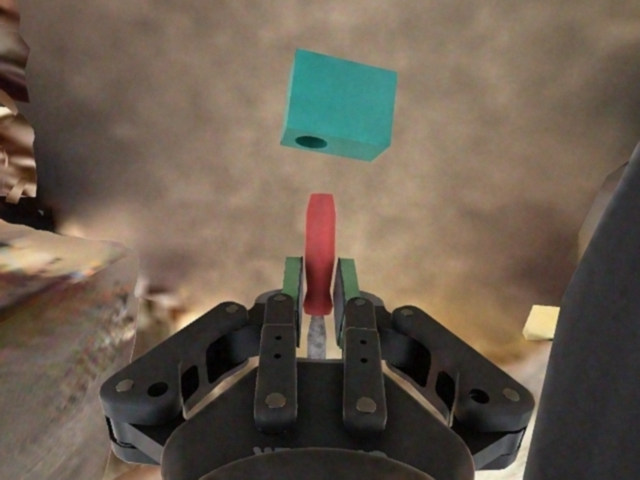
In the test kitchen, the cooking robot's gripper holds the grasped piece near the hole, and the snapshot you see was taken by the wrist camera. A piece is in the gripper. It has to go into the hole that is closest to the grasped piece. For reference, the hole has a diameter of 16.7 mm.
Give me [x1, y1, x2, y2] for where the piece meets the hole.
[210, 120, 450, 360]
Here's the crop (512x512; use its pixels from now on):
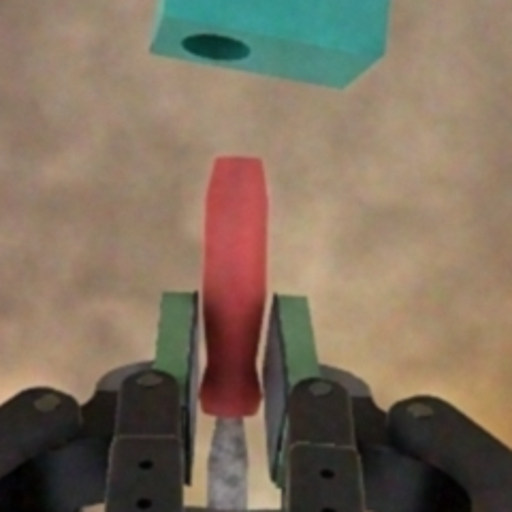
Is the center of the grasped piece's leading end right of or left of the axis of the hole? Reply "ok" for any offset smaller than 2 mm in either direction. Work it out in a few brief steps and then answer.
Leading end at (238, 159), hole at (215, 48)
Gap along the axis ≈ 25.0 mm
Pushed straight in, it lands at (250, 61)
Its miss has a component of 35.4 px right
Scale that way ≈ 4.09 px/mm
Offset = 35.4 / 4.09 = 8.7 mm
Answer: right
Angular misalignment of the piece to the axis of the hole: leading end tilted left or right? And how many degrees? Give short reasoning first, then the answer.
Leading end at (238, 159)
50 mm back along its center line: (231, 362)
If it were straight, that would be at (214, 363)
The difference has a component of 18.2 px right
At about 4.13 px/mm, that's 18.2 / 4.13 = 4.4 mm
Its tail end leans asin(4.4 / 50) = 5° that way, so its leading end points left
Answer: 5° left
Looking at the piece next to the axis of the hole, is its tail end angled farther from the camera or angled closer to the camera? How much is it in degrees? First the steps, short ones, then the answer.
If it were straight, the piece would be seen about 77° from end-on
It's seen about 84° from end-on
Its tail end leans 84 - 77 = 7° farther from the camera, so its leading end points closer to the camera
Answer: 7° farther
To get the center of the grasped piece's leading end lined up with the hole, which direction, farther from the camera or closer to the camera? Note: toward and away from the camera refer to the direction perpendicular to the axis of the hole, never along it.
closer
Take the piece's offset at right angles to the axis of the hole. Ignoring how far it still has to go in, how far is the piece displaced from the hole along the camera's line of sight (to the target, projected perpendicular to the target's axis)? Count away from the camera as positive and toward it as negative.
+6.1 mm
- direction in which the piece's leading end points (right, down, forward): [0.03, -1.00, -0.01]
